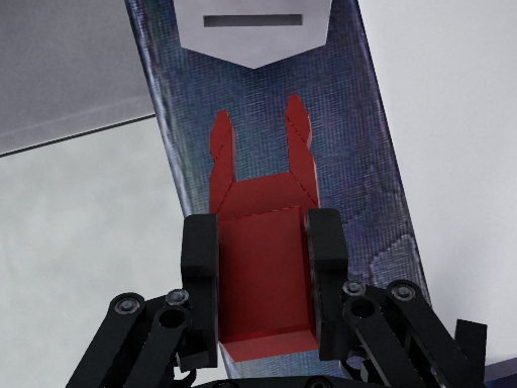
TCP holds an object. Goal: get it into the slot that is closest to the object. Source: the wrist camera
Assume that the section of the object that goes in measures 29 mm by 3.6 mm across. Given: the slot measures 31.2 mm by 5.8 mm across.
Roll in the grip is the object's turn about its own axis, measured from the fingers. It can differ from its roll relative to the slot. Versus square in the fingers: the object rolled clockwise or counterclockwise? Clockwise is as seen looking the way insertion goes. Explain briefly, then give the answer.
Across its leading end, its midline runs from (218, 114) to (299, 97)
Square in the fingers, that would run from (216, 107) to (300, 105)
So it's rolled about 15° counterclockwise
Answer: Counterclockwise

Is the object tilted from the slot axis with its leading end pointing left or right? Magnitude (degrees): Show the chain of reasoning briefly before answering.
Leading end at (258, 106)
50 mm back along its center line: (266, 249)
If it were straight, that would be at (263, 270)
The difference has a component of 3.1 px right
At about 3.92 px/mm, that's 3.1 / 3.92 = 0.8 mm
Its back end leans asin(0.8 / 50) = 1° that way, so its leading end points left
Answer: Left, 1 deg

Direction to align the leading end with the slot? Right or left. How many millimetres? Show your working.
Leading end at (258, 106), slot at (253, 20)
Gap along the axis ≈ 31.0 mm
Pushed straight in, it lands at (256, 20)
Its miss has a component of 2.9 px right
Scale that way ≈ 3.2 px/mm
Offset = 2.9 / 3.2 = 0.9 mm
Answer: Left, 0.9 mm

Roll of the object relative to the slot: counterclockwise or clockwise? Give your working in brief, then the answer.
Across its leading end, its midline runs from (218, 114) to (299, 97)
Matched to the slot, that would run from (216, 107) to (300, 105)
So it's rolled about 15° counterclockwise
Answer: Counterclockwise

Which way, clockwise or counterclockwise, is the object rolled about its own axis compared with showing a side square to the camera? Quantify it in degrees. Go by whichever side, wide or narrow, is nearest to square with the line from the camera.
Counterclockwise, 13 deg

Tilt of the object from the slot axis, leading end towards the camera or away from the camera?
Away
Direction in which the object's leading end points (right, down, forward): [-0.05, -0.76, 0.65]
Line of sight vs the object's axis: 45 deg
